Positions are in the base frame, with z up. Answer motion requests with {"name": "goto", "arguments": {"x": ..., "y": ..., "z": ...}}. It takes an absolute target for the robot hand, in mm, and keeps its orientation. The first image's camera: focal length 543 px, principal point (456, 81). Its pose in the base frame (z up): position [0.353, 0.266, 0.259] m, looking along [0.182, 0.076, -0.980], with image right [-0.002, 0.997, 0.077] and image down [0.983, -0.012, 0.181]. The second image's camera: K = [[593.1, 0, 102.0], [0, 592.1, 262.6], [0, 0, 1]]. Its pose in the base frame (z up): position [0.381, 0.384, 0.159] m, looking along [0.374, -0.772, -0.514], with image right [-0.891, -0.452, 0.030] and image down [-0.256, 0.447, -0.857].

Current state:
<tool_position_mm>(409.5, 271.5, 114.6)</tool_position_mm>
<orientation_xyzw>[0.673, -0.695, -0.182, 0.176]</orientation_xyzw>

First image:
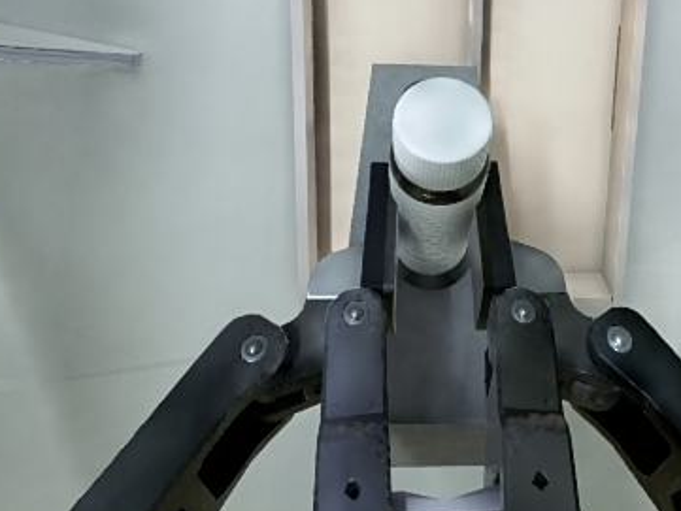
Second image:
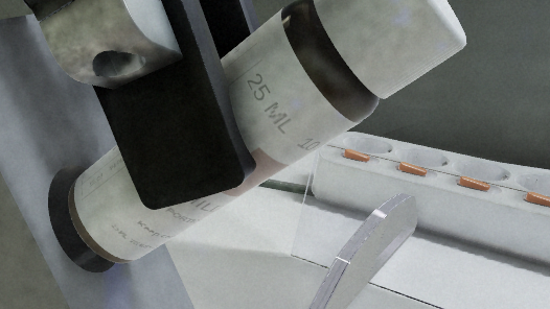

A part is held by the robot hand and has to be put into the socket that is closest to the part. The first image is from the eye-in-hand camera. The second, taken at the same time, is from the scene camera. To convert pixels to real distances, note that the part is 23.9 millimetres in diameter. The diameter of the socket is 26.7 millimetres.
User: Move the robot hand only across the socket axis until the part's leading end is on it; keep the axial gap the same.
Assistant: {"name": "goto", "arguments": {"x": 410.6, "y": 271.9, "z": 116.3}}
